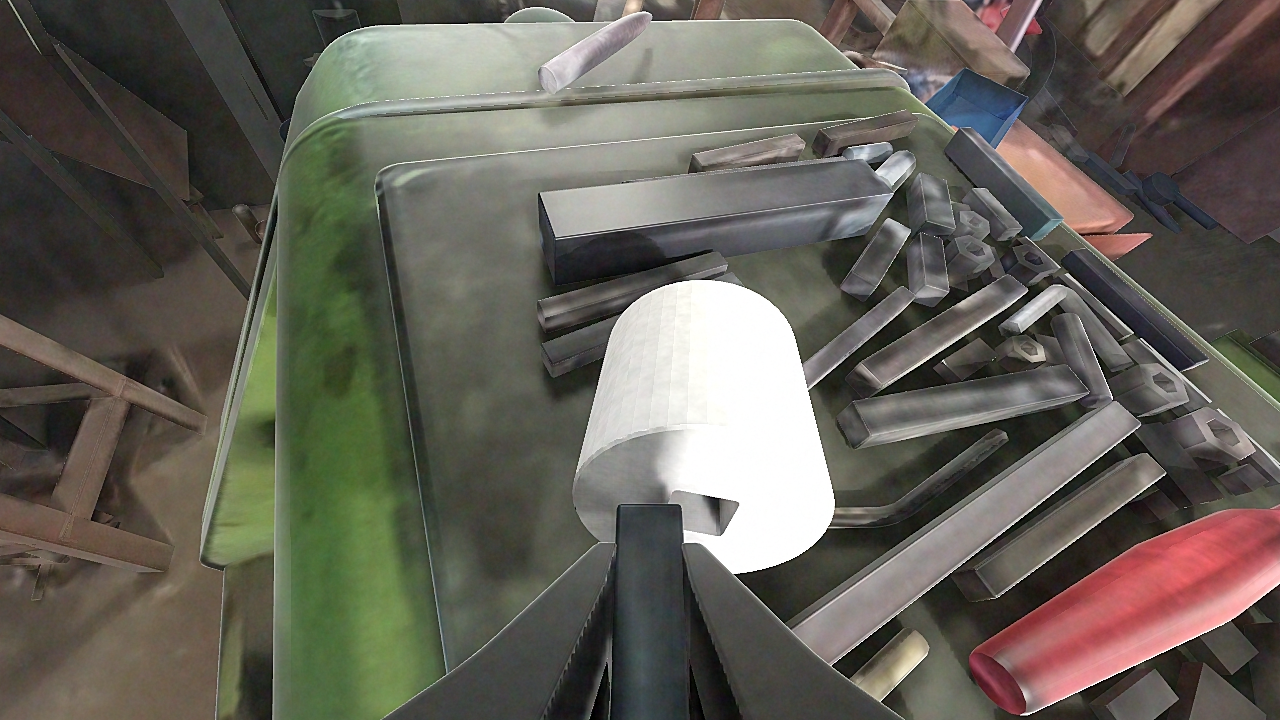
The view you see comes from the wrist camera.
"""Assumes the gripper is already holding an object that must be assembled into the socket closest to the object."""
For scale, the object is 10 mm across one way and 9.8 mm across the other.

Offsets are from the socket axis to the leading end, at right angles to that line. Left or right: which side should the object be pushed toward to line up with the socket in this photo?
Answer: right

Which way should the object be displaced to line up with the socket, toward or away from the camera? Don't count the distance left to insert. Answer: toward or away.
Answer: away

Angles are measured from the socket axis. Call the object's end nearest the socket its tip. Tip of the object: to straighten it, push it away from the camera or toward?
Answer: Away

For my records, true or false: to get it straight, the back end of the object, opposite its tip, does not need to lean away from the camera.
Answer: True

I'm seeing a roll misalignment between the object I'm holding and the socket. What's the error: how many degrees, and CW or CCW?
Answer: 10° CCW

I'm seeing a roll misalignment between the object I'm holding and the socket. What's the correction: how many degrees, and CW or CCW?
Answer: 10° CW

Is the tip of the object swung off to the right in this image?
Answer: No.

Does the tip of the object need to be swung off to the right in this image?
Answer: Yes.

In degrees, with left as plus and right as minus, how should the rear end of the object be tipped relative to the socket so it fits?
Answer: +5°
